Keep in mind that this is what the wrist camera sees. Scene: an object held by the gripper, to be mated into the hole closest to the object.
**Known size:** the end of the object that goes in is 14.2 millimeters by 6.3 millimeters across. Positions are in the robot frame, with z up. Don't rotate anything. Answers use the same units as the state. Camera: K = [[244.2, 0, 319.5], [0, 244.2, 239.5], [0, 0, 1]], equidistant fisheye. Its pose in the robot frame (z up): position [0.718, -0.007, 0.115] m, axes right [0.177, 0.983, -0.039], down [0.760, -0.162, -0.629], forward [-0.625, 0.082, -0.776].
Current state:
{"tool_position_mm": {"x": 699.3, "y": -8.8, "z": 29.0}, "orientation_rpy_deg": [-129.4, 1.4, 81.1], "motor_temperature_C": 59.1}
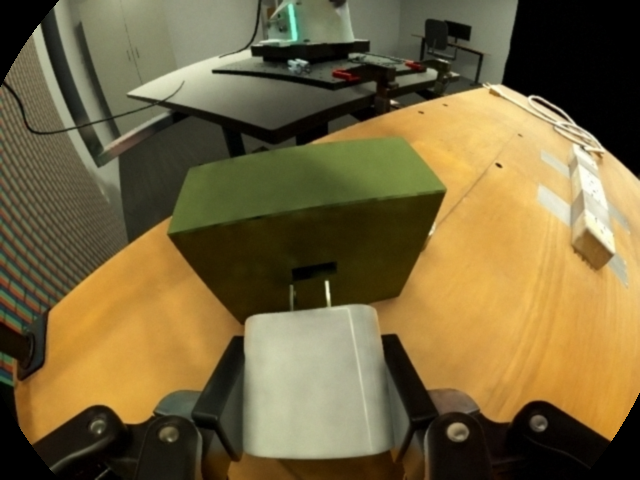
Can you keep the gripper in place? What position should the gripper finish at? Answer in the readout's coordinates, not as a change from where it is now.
{"x": 699.3, "y": -8.8, "z": 29.0}

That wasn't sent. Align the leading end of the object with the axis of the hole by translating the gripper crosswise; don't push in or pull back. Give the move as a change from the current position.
{"x": 0.0, "y": 2.0, "z": 4.4}
